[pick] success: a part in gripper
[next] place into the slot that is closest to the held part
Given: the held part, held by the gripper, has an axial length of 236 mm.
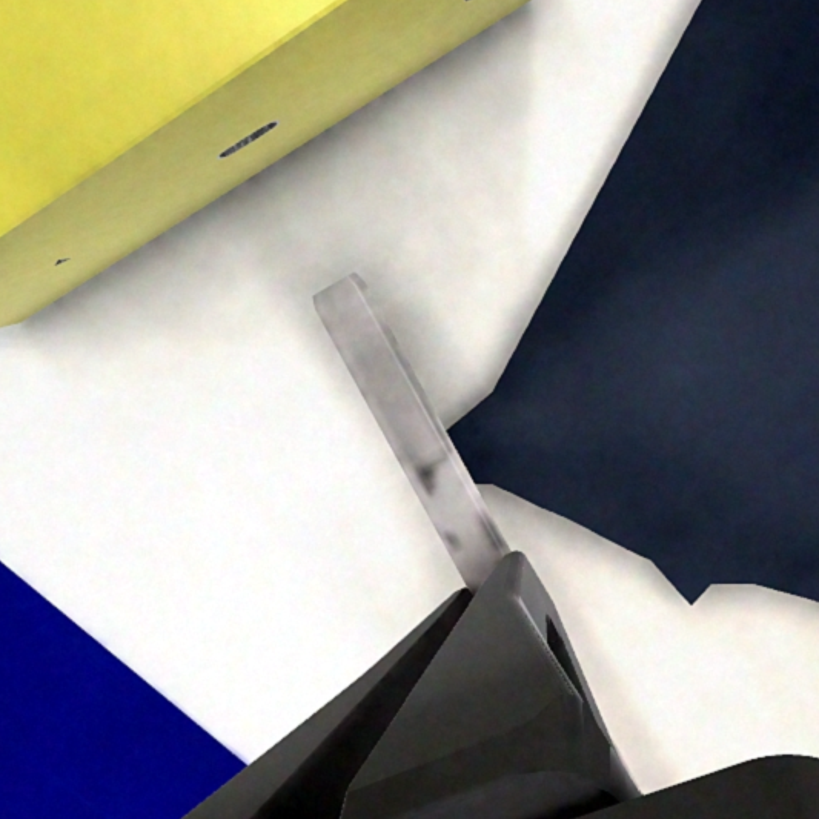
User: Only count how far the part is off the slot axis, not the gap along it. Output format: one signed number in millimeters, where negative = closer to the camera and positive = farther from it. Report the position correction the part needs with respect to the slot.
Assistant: 3.1
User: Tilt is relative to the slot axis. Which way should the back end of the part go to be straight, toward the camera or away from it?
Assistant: Away from the camera, by 5°.
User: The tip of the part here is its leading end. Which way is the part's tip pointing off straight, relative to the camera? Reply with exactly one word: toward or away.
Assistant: away
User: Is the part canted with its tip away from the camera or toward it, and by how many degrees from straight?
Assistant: Tip away from the camera, 5°
